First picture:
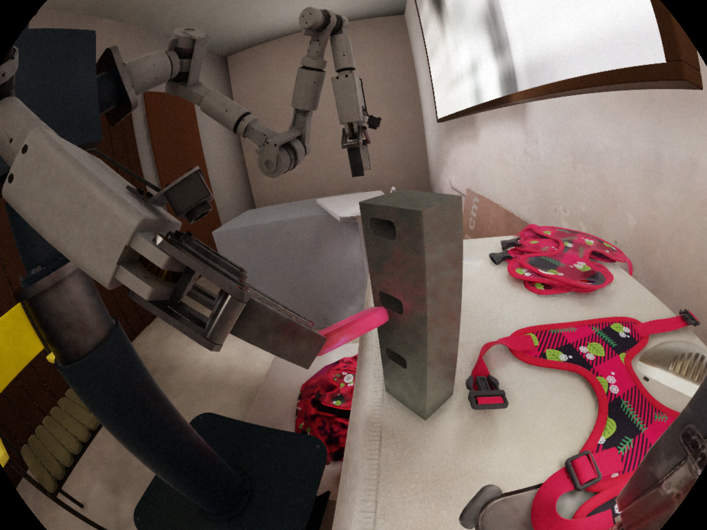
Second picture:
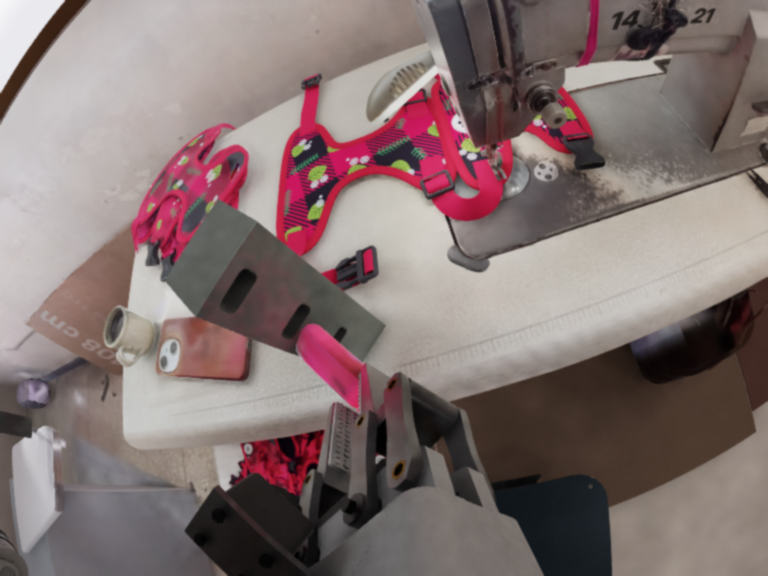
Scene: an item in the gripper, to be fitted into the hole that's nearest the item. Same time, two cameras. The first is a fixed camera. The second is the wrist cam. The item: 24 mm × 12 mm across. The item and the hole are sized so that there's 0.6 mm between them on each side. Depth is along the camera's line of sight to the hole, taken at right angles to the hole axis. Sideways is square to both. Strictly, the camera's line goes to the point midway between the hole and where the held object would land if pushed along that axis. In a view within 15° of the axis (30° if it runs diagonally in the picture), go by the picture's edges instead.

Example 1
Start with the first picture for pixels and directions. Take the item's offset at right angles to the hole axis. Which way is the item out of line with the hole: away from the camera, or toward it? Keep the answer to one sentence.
It is out of line away from the camera.
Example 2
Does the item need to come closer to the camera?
Yes.
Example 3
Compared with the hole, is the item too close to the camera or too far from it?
Too far
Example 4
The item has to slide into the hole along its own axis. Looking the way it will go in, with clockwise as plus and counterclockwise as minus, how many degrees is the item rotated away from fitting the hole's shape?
-25.2°
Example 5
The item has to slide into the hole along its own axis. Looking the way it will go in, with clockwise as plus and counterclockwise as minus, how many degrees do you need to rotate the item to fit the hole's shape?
+25.2°
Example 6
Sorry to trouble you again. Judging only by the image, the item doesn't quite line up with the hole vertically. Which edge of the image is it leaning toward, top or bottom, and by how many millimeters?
Bottom, 3 mm
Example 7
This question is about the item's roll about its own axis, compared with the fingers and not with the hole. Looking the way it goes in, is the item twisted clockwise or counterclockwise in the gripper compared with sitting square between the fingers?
It's twisted counterclockwise in the gripper.
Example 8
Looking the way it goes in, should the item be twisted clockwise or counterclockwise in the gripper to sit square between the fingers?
It should be twisted clockwise in the gripper.
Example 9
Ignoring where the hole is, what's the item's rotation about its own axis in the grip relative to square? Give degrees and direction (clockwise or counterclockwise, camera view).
12.5° counterclockwise
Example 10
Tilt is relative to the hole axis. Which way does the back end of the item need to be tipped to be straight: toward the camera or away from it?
The back end needs to be tipped toward the camera.
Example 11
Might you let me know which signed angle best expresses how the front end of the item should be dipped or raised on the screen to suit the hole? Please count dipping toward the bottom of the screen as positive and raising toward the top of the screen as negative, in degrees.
-3.7°
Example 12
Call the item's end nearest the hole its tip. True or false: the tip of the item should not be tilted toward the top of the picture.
False
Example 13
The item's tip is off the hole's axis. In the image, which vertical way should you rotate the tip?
Up
